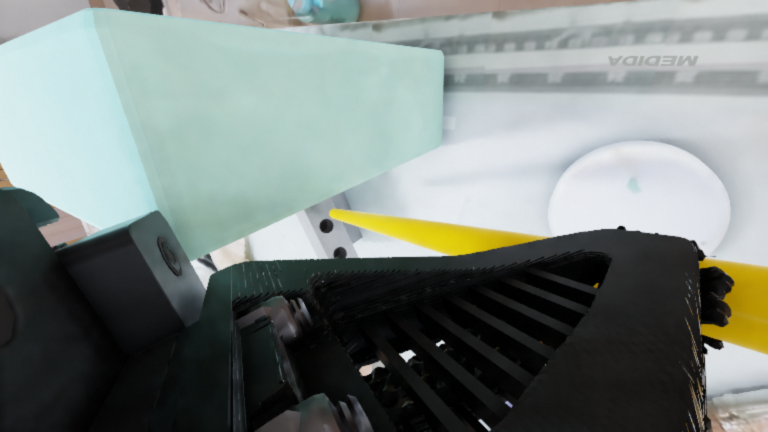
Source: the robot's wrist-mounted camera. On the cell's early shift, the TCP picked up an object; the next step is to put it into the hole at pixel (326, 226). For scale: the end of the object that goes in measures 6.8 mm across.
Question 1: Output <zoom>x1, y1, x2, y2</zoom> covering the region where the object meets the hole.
<zoom>280, 160, 380, 260</zoom>
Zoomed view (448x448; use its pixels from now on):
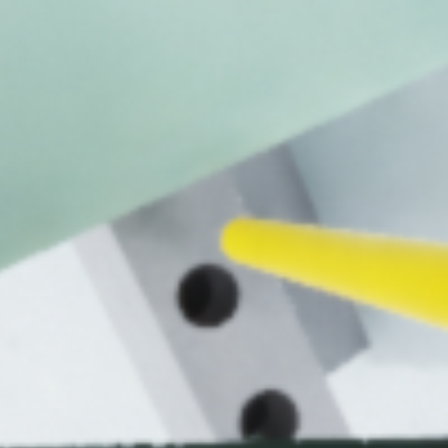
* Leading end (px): [242, 240]
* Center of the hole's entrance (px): [208, 296]
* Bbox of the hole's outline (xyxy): [176, 263, 239, 328]
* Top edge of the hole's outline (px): [212, 263]
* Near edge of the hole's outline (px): [176, 292]
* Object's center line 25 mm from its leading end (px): [318, 256]
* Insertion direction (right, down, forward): [-0.44, -0.02, 0.90]
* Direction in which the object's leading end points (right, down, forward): [-0.51, -0.09, 0.86]
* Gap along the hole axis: 16.3 mm
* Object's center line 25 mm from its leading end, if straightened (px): [304, 242]
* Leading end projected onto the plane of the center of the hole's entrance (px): [209, 238]

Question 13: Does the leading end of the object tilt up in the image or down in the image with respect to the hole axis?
Up

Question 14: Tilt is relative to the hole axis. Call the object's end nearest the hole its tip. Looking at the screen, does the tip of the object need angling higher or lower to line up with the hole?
Lower

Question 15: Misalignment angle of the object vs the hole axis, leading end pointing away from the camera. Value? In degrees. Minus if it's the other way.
-5

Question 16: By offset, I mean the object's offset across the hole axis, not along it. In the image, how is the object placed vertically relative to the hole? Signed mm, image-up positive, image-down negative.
+8.5 mm

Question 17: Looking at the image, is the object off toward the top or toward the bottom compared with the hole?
It's off toward the top of the image.
